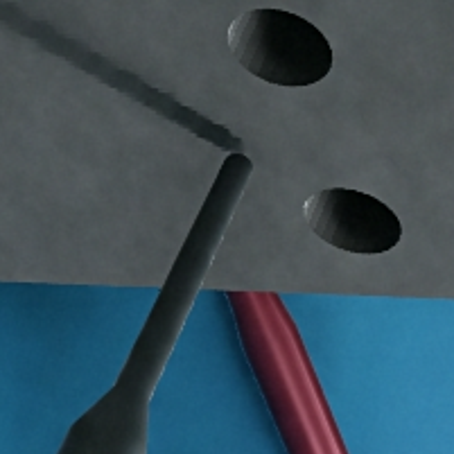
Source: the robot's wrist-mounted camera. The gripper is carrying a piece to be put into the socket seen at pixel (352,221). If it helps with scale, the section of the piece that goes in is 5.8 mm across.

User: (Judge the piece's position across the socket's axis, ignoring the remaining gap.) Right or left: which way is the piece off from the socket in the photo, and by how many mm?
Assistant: Left, 10 mm
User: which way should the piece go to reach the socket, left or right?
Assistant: right
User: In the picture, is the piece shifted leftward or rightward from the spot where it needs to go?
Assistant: It's shifted leftward.
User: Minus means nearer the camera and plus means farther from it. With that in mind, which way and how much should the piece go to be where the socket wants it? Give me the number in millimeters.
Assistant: +4 mm
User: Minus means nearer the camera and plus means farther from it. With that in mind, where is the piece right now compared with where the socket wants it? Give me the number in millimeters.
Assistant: -4 mm
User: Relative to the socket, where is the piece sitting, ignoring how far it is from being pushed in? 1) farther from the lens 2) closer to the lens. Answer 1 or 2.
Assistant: 2
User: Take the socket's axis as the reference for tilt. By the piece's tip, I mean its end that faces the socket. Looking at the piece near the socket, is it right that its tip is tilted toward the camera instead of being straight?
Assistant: No
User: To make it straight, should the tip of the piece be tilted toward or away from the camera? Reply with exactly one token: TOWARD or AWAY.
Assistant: TOWARD
